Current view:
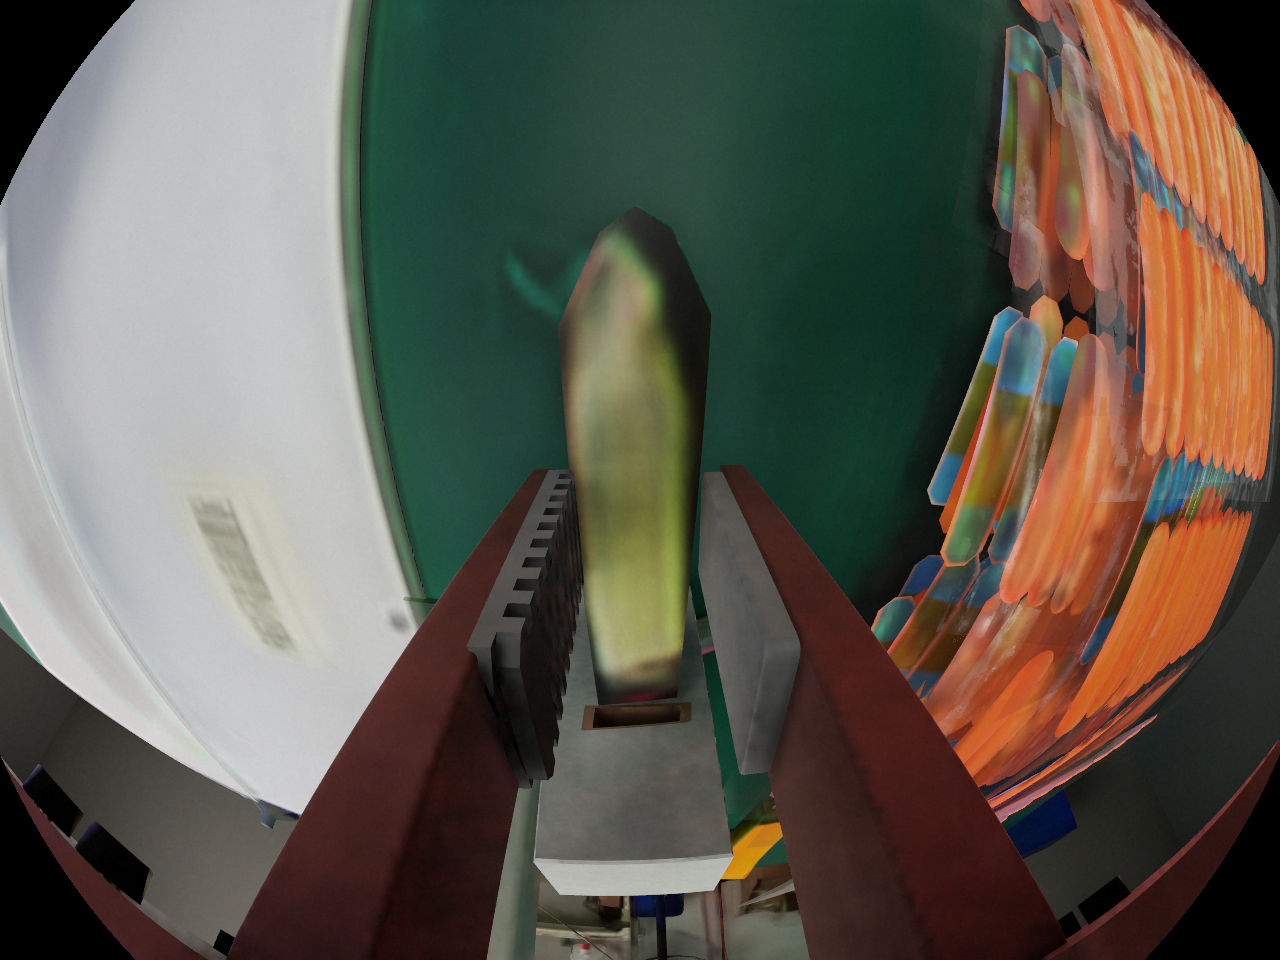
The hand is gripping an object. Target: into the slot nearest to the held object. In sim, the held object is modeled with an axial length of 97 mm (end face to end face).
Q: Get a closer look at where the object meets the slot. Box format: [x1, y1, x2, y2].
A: [500, 450, 870, 820]
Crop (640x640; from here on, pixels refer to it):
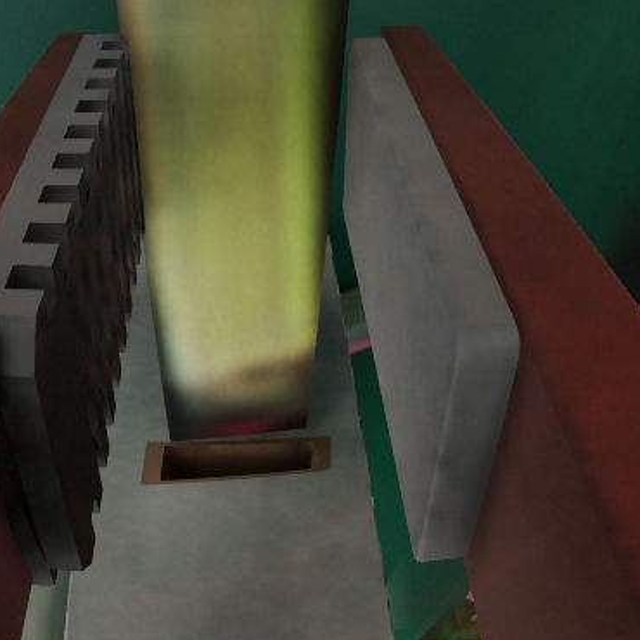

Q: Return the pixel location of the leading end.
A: [239, 426]

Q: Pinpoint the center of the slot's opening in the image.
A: [237, 461]

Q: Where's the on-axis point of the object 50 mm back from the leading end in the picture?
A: [231, 118]

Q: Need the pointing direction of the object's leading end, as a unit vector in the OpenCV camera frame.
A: [0.01, 0.86, 0.51]

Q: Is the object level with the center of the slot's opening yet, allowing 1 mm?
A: Yes

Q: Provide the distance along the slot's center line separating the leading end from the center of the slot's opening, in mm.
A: 1 mm

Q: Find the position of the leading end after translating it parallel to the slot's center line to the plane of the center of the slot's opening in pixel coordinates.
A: [239, 428]

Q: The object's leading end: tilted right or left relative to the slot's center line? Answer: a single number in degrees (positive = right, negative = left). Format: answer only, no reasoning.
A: 0

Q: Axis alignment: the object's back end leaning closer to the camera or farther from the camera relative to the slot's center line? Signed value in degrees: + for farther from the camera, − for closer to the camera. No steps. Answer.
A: -1

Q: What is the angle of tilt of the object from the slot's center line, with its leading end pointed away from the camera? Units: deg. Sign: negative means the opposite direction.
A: 1

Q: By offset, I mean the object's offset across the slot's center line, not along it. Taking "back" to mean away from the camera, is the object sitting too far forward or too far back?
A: too far back

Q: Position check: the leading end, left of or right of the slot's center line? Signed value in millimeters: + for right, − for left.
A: 0
